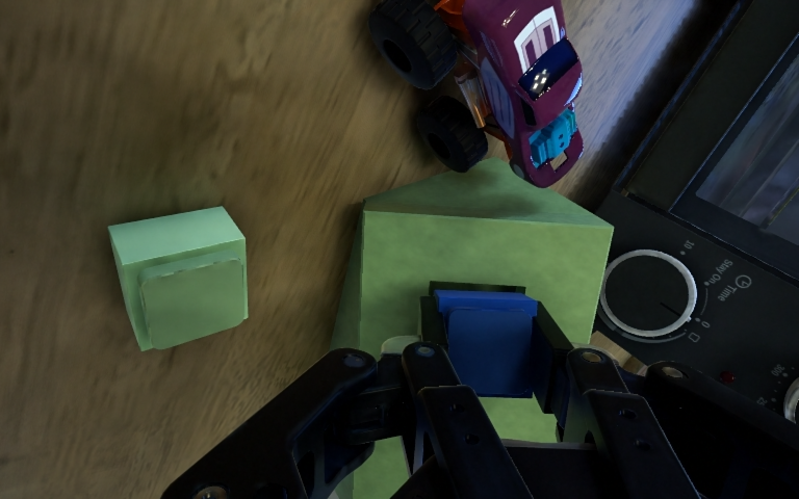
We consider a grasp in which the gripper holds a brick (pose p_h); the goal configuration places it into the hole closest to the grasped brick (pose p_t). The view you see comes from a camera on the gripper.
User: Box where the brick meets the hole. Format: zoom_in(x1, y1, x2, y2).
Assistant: zoom_in(340, 240, 560, 460)
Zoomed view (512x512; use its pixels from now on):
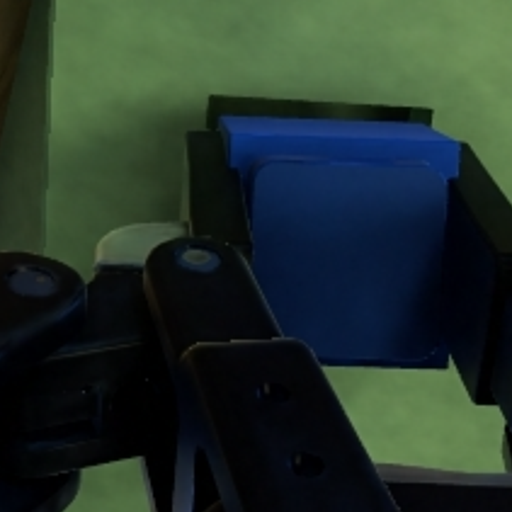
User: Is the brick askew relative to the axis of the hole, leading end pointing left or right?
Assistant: left
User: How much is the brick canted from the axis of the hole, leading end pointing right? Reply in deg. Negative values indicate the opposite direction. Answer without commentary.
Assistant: -6
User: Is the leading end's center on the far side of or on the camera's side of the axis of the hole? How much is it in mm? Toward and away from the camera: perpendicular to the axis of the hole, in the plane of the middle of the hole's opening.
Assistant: 0.1 mm to the camera's side
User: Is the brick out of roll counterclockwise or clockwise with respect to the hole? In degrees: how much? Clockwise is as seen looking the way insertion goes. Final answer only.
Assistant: 1 degree counterclockwise
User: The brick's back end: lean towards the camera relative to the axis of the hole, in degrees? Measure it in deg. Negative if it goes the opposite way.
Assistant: +15
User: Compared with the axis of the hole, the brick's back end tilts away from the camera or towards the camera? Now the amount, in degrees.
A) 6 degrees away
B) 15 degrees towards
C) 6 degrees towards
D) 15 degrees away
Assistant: B
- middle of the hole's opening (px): (308, 203)
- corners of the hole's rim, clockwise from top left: (208, 94), (433, 108), (402, 305), (190, 293)
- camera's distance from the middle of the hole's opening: 18.1 cm
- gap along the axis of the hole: 6.3 mm
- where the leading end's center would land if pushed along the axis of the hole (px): (309, 202)
